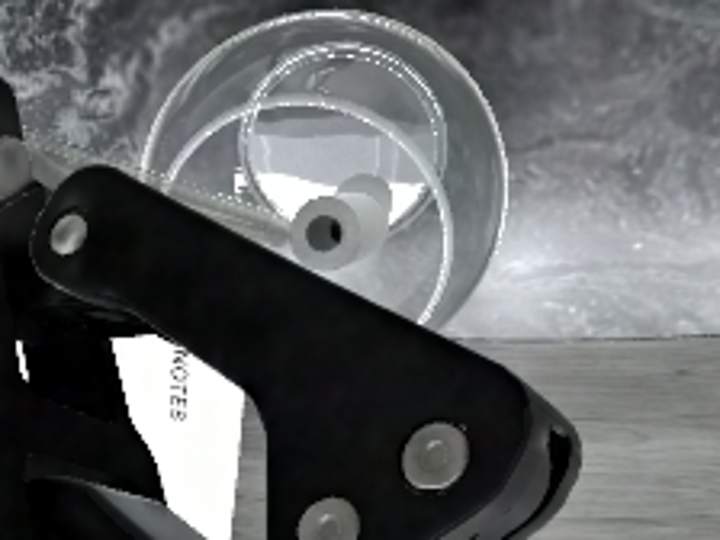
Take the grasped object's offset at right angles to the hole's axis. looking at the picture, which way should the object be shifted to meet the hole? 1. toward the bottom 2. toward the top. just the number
1

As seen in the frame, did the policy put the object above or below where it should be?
Above

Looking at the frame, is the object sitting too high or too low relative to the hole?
Too high

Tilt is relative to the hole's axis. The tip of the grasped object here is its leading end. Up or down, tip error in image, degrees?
Down 8°

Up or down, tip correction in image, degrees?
Up 8°

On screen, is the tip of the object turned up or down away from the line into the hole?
down

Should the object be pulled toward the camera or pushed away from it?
pulled

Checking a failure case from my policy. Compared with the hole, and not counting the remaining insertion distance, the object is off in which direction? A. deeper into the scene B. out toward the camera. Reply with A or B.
A
